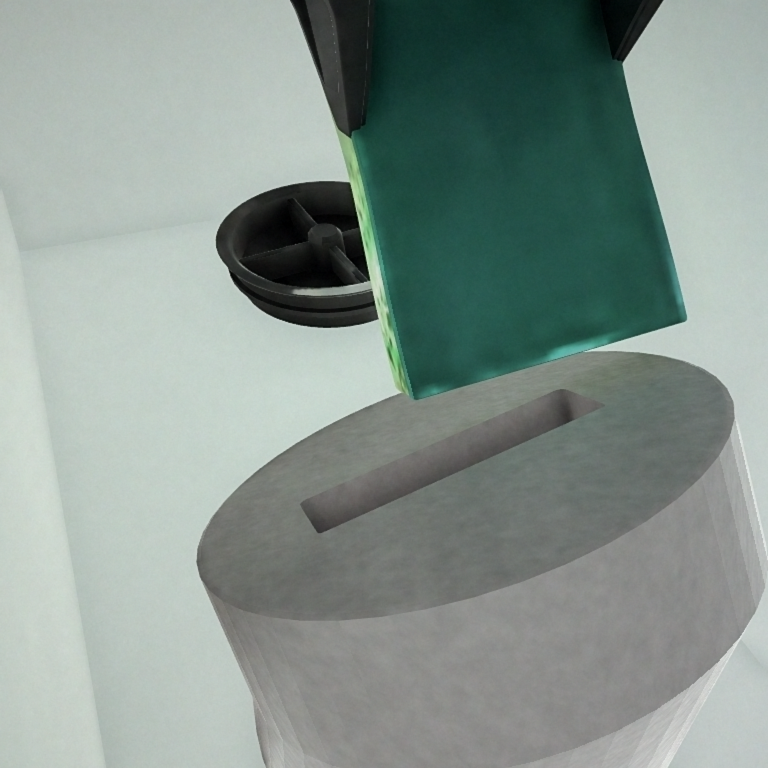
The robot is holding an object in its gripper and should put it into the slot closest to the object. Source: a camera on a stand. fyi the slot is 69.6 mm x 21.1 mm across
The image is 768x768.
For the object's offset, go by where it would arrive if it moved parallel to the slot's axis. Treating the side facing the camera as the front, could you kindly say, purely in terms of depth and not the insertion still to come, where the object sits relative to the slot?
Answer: Behind it
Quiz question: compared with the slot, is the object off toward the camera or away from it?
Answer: Away from it
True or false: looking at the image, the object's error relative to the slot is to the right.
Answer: True
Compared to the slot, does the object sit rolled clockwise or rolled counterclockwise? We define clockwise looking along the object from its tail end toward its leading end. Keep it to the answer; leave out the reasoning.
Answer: clockwise
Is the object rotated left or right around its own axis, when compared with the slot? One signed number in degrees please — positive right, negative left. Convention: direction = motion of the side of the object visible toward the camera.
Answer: -4
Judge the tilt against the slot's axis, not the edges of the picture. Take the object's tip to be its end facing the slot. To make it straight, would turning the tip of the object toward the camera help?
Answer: No
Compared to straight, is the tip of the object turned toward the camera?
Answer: Yes
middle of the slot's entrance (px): (450, 454)
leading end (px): (539, 358)
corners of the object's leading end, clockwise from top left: (396, 394), (648, 320), (689, 321), (414, 402)
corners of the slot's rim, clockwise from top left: (298, 502), (561, 387), (607, 405), (318, 534)
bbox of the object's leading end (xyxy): [396, 320, 689, 402]
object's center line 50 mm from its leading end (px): (489, 150)
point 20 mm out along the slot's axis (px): (423, 373)
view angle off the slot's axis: 69 degrees
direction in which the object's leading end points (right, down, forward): [0.26, 0.96, 0.13]
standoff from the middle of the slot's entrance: 10 mm
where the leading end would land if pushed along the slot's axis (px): (550, 394)
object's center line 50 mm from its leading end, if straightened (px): (480, 153)
